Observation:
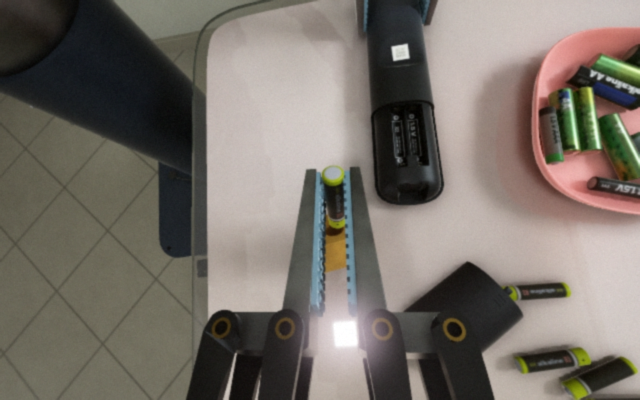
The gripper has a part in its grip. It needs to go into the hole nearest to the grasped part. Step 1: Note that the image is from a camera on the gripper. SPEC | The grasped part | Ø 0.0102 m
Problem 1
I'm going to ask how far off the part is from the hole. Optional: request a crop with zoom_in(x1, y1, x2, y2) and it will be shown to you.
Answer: zoom_in(280, 140, 390, 250)
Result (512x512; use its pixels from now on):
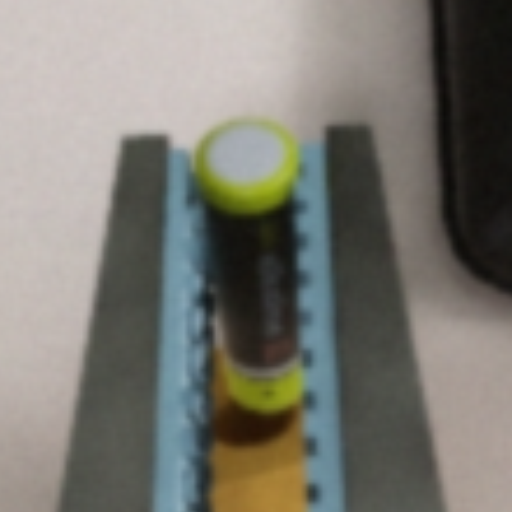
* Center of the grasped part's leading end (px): (267, 382)
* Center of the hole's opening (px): (246, 407)
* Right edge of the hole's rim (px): (297, 403)
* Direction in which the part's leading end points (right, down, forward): [0.10, 0.58, 0.81]
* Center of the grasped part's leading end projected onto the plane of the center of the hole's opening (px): (269, 405)

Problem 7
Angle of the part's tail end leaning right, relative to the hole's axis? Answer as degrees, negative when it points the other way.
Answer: -1

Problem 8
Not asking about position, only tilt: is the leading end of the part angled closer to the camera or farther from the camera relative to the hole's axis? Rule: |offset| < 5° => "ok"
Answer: Farther

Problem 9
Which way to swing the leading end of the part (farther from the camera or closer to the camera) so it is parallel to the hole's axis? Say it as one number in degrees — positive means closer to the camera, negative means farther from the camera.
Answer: 11
